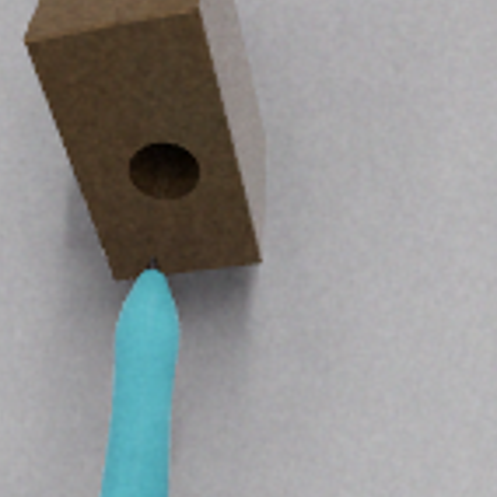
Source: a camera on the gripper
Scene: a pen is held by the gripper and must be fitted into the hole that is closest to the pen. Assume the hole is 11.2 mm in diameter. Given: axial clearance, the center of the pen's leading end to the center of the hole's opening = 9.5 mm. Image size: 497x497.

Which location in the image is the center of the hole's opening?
[164, 171]

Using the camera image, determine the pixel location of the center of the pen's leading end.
[154, 257]

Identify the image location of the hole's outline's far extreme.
[160, 199]

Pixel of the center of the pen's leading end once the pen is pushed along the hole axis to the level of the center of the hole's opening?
[159, 219]

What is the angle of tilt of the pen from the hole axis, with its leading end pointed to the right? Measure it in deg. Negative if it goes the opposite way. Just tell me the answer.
-2

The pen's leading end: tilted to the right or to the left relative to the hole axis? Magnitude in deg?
left, 2°

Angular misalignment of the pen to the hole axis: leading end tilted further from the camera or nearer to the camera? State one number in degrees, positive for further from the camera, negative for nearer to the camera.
-1

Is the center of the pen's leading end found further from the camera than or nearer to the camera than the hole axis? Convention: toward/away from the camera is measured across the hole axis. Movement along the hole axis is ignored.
further
